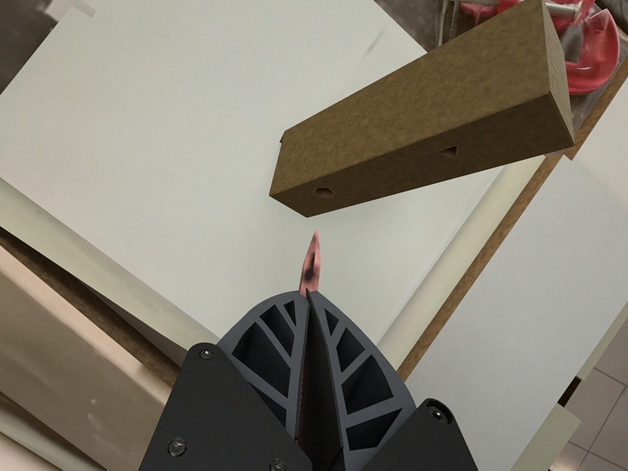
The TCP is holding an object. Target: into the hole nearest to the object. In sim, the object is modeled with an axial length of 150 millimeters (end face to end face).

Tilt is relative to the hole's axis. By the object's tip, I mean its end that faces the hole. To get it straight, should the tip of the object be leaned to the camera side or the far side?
Lean it 21.9° to the camera side.

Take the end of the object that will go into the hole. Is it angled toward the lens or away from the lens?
Away from the lens

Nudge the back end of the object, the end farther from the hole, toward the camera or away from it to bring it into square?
Away from it

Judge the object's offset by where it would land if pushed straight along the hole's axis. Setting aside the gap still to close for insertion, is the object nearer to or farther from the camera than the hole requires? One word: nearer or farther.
nearer

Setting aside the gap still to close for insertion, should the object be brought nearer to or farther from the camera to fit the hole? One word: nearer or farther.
farther

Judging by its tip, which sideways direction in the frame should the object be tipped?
Right

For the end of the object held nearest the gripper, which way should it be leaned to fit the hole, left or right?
left
